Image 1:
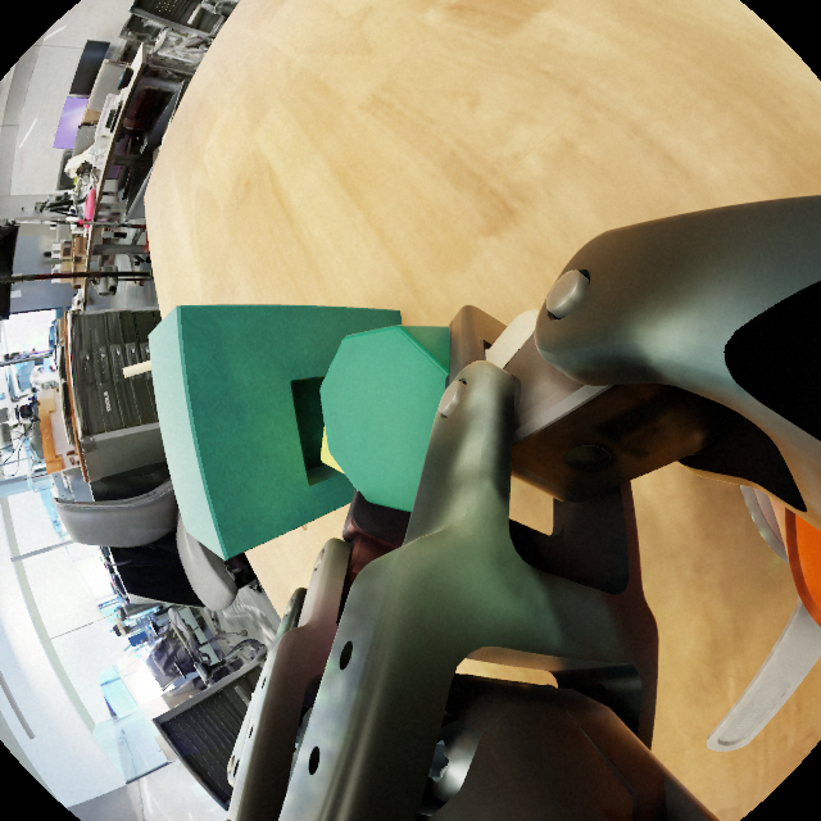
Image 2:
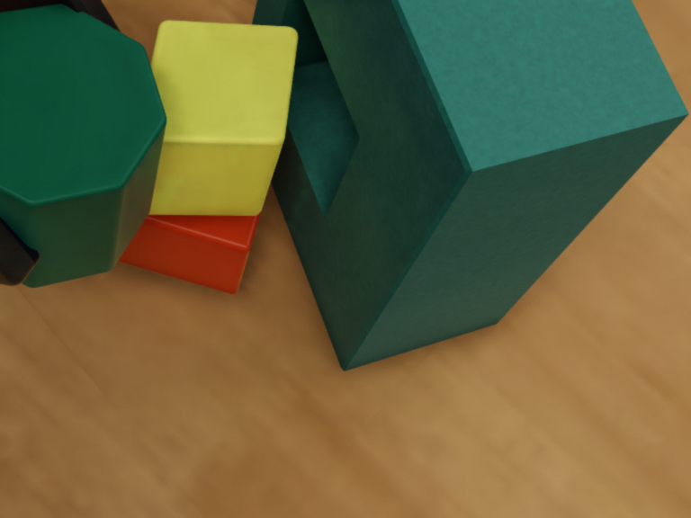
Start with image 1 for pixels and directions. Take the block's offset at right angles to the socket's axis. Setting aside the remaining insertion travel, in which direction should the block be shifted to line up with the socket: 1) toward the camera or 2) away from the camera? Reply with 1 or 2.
2
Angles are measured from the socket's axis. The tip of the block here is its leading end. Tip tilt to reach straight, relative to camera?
1.5° toward the camera.
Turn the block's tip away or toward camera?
toward
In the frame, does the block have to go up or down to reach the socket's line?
It has to go down in the frame.
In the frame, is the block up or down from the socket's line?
It's up from the line in the frame.
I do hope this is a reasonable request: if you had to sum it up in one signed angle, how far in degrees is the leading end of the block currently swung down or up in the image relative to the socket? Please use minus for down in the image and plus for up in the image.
+2.4°
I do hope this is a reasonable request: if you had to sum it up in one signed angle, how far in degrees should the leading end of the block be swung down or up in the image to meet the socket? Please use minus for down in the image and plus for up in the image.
-2.4°
